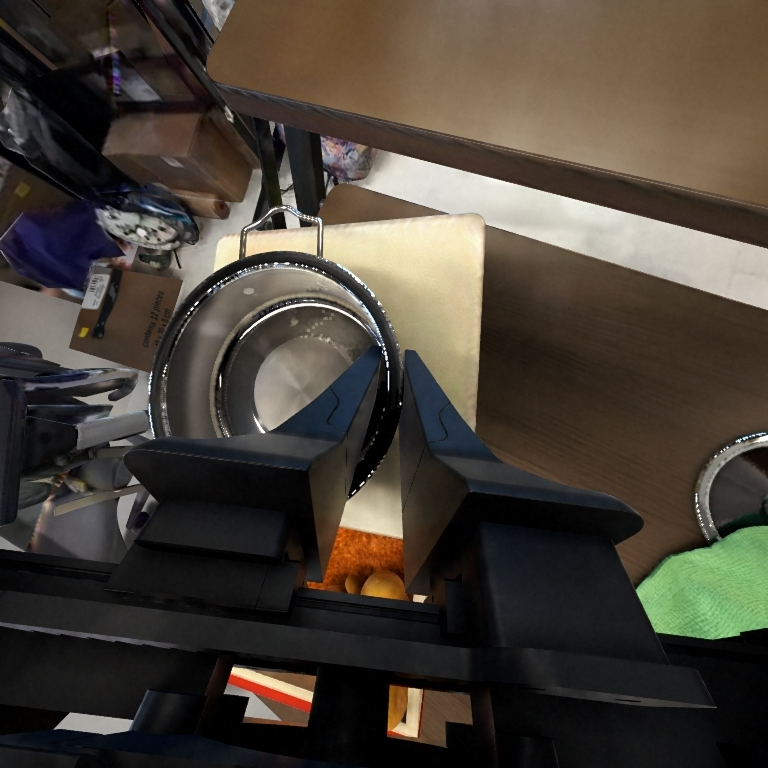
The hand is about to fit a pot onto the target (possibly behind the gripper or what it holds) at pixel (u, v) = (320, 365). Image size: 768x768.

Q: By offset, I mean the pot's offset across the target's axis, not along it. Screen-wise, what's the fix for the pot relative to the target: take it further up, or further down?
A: Take it further up on the screen.
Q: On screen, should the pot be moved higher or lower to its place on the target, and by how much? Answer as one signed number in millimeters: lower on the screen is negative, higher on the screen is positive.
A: +13.3 mm
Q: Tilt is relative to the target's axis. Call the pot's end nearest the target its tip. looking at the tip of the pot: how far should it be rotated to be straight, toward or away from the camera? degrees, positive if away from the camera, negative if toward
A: -3°
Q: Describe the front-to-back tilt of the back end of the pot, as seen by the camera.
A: Leaning toward the camera
